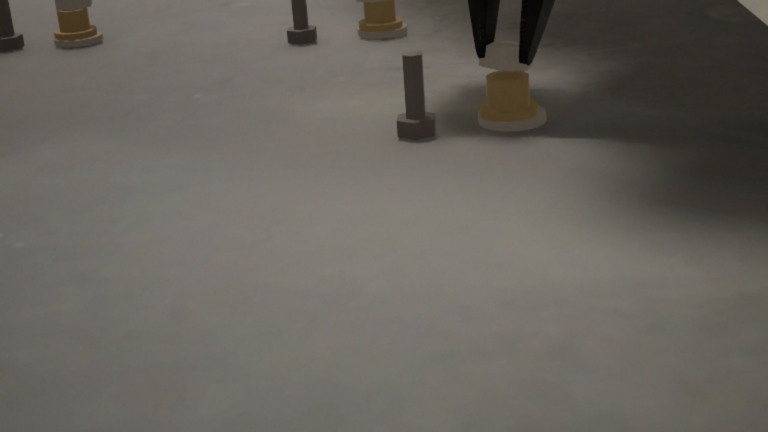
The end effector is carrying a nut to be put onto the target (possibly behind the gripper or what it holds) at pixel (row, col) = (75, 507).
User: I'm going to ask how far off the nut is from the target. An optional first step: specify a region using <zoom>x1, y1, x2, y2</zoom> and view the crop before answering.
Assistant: <zoom>460, 20, 560, 120</zoom>
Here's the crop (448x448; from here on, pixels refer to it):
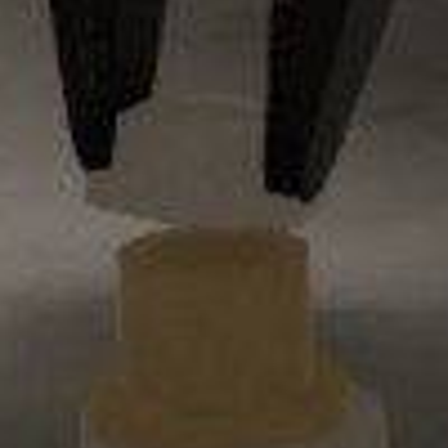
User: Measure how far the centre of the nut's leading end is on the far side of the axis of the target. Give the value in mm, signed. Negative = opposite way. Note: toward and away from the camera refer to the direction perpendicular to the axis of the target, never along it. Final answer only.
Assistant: 0.3
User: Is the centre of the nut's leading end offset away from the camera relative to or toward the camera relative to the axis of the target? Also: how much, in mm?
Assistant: away, 0.3 mm
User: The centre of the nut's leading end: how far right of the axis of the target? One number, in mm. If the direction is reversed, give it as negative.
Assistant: -0.3
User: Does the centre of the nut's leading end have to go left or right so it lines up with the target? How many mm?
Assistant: right, 0.3 mm
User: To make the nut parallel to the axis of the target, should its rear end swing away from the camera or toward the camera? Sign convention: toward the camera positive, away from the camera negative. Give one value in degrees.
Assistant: 5.5
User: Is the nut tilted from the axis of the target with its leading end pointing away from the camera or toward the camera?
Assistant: toward
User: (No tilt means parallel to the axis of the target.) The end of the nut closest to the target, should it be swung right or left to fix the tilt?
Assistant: It should be swung right.
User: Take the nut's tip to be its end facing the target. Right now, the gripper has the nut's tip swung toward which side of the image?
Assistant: Left
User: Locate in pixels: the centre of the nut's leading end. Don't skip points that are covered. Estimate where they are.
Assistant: [205, 207]
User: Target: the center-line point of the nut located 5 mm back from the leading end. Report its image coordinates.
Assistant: [213, 111]
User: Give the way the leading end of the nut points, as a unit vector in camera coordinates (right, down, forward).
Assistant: [-0.05, 0.96, 0.29]
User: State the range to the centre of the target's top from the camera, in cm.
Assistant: 27.3 cm
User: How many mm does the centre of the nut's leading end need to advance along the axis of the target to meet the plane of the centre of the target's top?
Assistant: 2.1 mm
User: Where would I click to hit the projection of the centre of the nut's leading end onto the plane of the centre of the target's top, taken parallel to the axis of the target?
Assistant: [206, 248]
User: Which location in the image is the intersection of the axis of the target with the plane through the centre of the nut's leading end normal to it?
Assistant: [211, 209]
